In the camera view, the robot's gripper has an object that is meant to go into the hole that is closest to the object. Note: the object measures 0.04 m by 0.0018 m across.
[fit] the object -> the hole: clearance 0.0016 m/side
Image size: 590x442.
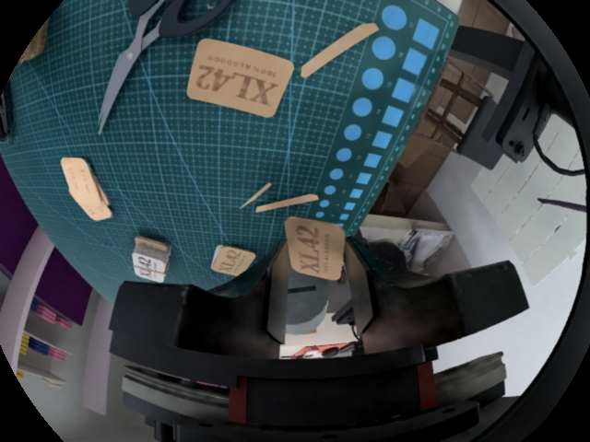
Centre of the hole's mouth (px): (293, 290)
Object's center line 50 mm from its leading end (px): (314, 231)
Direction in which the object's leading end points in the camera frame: [0.09, 0.74, 0.66]
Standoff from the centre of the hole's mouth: 3.48 cm
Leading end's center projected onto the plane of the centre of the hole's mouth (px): (315, 292)
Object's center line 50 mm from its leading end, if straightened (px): (315, 238)
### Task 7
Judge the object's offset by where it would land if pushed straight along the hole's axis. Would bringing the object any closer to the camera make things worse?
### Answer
Yes
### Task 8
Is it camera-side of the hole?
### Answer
Yes.
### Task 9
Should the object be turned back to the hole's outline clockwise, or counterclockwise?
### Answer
counterclockwise
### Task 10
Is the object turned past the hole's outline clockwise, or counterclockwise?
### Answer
clockwise
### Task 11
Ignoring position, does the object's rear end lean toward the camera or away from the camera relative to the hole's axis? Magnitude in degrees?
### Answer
Away, 6.6 deg
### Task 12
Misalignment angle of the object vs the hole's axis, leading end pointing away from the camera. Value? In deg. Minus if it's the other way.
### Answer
-6.6
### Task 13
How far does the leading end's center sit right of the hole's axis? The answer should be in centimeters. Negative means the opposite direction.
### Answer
+2.07
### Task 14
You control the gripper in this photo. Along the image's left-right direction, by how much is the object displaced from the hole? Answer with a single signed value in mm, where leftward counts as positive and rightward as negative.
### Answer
-20.7 mm
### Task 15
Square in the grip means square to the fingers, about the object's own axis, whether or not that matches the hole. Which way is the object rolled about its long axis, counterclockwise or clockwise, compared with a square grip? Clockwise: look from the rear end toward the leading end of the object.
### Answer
Clockwise
